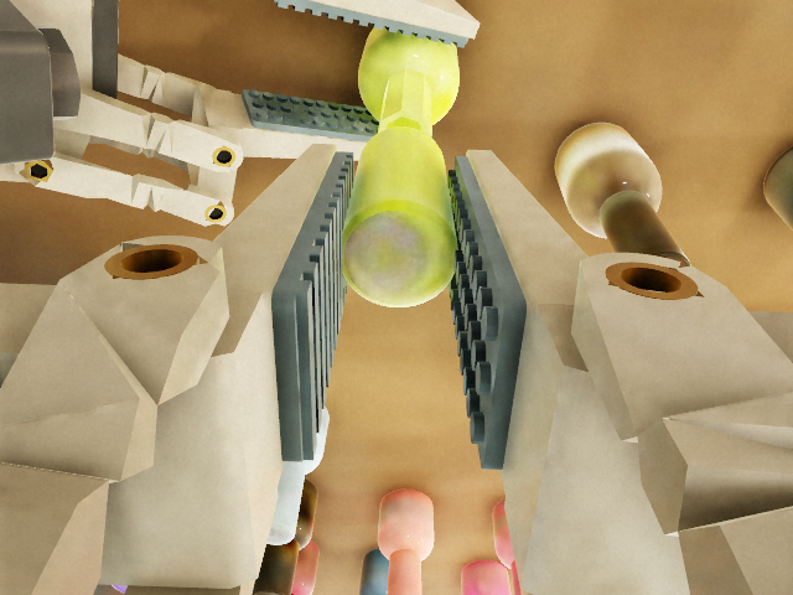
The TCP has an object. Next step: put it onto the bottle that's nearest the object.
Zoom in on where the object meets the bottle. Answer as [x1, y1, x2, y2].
[290, 0, 600, 310]
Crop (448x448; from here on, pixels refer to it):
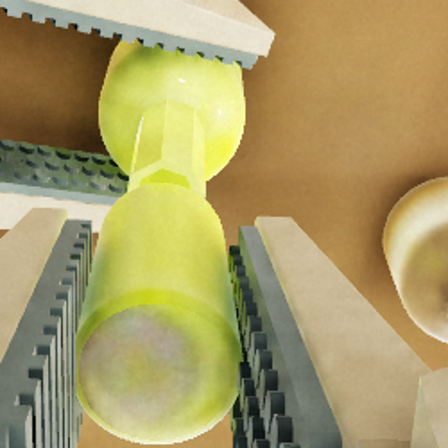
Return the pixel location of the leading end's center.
[161, 242]
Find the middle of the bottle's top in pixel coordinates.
[165, 198]
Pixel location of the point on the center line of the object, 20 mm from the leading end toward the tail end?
[159, 304]
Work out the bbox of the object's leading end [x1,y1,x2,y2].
[100, 180, 223, 300]
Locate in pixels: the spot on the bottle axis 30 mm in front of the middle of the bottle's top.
[159, 284]
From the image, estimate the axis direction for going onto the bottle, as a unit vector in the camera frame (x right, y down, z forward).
[0.04, -0.60, 0.80]
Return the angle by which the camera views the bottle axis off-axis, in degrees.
22
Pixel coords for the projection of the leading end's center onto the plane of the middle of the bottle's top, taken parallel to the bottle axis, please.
[166, 173]
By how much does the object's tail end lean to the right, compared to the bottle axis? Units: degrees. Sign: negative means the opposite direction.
1
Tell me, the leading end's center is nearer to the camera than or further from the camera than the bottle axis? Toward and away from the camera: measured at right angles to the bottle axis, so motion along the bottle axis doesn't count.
nearer
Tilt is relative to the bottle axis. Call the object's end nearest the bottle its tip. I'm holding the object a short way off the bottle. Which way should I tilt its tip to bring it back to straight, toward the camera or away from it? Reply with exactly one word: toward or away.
toward
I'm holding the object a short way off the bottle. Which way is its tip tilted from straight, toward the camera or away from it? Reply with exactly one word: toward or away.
away
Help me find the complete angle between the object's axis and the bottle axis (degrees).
4
